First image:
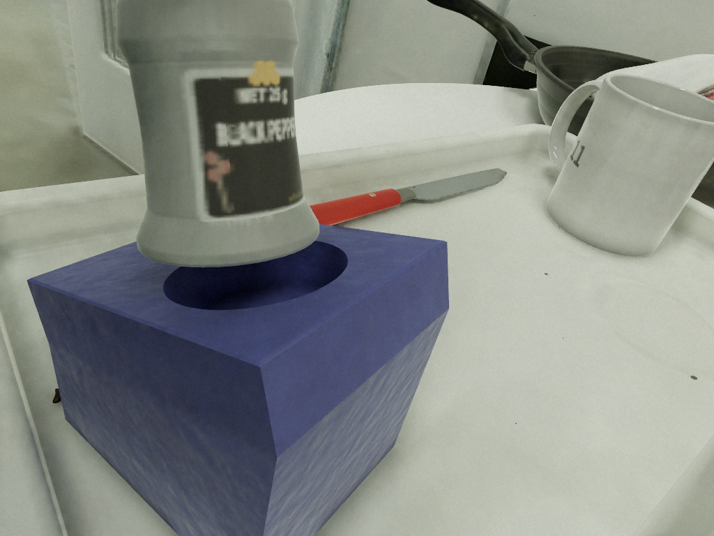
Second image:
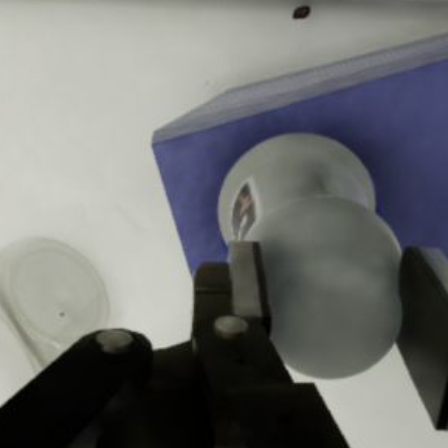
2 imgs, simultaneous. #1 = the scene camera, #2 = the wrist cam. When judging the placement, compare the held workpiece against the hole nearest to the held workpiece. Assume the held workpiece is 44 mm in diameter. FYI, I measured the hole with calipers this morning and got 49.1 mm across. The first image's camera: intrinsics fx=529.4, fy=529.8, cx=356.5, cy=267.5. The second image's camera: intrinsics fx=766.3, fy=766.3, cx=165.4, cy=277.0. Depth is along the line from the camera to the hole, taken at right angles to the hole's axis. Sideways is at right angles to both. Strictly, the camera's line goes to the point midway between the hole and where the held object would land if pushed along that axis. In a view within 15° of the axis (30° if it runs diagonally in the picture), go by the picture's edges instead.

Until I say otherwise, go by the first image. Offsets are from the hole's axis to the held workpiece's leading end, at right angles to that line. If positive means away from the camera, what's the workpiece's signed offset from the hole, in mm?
-5.6 mm
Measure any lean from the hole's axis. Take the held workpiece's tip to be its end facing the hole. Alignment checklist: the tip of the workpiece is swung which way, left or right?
left
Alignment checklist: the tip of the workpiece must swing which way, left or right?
right
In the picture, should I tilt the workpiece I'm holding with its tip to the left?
No
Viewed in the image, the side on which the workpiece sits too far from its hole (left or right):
Left
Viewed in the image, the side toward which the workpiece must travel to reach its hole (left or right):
Right
